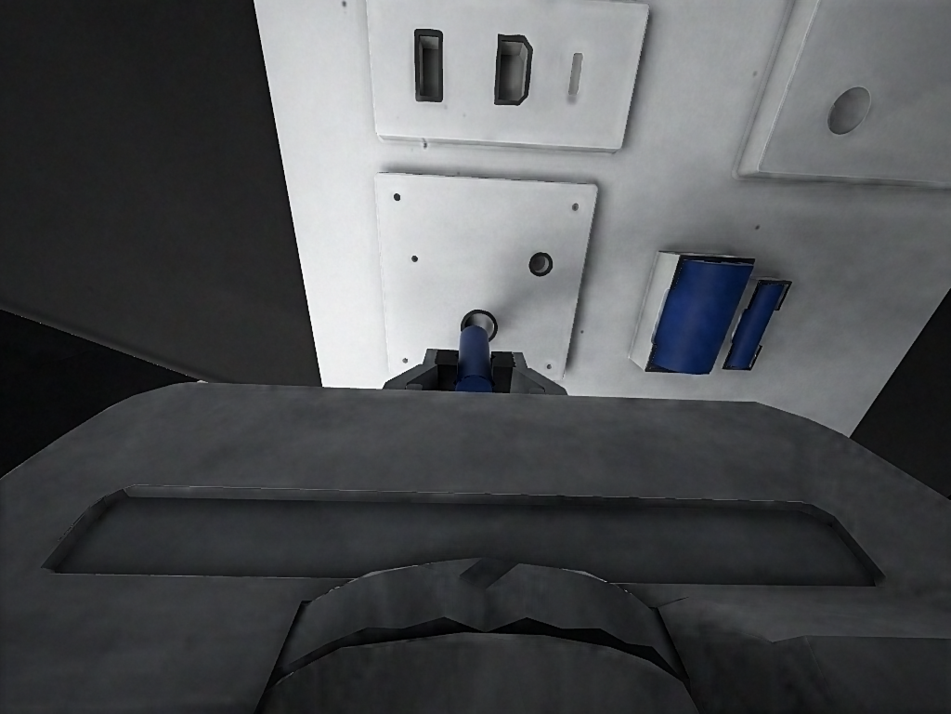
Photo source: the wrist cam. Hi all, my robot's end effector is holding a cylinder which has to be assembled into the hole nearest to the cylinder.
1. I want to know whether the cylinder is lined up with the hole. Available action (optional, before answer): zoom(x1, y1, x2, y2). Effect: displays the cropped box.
zoom(400, 280, 520, 400)
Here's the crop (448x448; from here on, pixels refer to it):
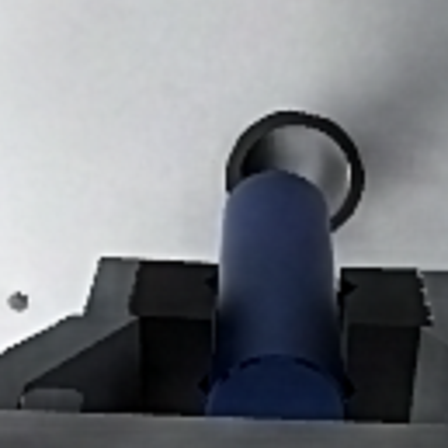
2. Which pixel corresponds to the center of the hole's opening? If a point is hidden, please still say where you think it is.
(295, 180)
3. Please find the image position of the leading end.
(276, 217)
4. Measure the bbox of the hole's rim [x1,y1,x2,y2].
[239, 125, 351, 232]
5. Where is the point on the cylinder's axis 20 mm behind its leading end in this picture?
(276, 284)
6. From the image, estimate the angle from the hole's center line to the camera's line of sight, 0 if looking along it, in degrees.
18.3
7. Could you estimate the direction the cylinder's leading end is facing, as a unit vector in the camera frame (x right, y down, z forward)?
[-0.01, -0.51, 0.86]
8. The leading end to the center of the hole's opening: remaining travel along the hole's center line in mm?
9 mm
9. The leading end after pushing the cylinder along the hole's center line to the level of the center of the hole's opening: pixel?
(276, 197)
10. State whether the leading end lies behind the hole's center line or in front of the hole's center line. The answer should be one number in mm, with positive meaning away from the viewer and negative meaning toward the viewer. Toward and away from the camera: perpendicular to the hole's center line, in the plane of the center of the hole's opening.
3
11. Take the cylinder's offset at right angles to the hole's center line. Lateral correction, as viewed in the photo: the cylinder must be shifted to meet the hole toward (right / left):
Right
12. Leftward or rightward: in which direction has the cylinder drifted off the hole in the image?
Leftward
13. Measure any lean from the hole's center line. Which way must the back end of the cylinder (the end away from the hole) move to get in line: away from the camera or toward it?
Toward it
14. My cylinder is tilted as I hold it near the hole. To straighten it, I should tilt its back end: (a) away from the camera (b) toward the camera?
b
